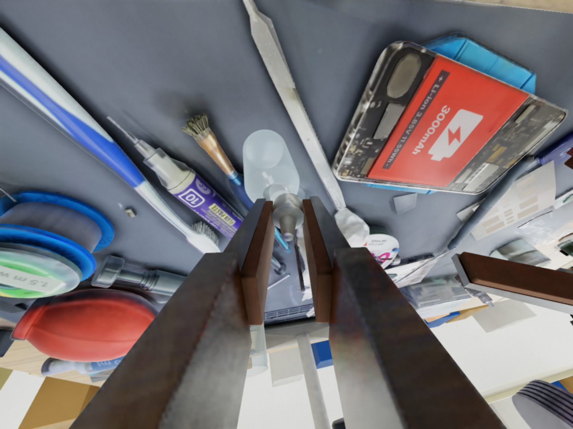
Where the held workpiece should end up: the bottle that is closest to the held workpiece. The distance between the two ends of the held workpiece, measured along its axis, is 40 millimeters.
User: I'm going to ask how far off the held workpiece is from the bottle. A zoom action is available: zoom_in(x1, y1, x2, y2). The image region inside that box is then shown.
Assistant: zoom_in(240, 170, 350, 280)
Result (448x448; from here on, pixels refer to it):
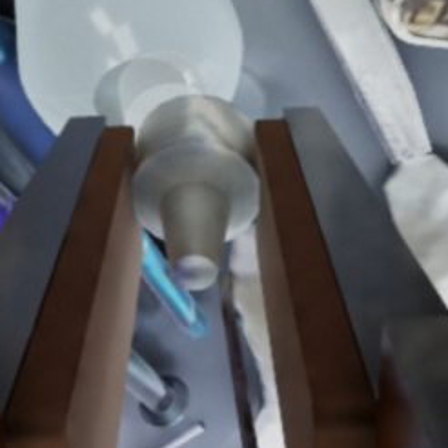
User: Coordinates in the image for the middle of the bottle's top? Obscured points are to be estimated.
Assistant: (168, 118)
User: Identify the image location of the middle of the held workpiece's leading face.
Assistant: (196, 146)
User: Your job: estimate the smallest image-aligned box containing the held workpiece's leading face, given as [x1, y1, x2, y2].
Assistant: [136, 94, 256, 194]
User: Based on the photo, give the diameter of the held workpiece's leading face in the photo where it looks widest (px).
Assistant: 121 px
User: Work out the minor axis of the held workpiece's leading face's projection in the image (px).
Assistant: 100 px
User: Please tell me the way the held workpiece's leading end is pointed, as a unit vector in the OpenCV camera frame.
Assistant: [0.02, -0.59, 0.81]
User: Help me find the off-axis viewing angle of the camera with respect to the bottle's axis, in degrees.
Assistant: 40°
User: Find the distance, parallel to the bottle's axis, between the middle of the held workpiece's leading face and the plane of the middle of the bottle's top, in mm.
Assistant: 5 mm
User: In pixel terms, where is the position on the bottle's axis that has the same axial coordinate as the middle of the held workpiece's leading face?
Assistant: (176, 146)
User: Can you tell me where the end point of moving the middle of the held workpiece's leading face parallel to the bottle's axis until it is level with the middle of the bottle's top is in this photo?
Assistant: (188, 119)
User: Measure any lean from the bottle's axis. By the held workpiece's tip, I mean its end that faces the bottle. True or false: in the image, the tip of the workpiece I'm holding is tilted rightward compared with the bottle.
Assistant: True
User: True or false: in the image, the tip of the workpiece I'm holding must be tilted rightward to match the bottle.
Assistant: False
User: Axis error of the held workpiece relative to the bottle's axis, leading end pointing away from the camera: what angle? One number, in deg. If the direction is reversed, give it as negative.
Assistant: 10
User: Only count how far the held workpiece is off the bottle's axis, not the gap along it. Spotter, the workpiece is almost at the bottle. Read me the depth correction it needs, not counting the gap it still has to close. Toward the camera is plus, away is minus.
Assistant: +1 mm
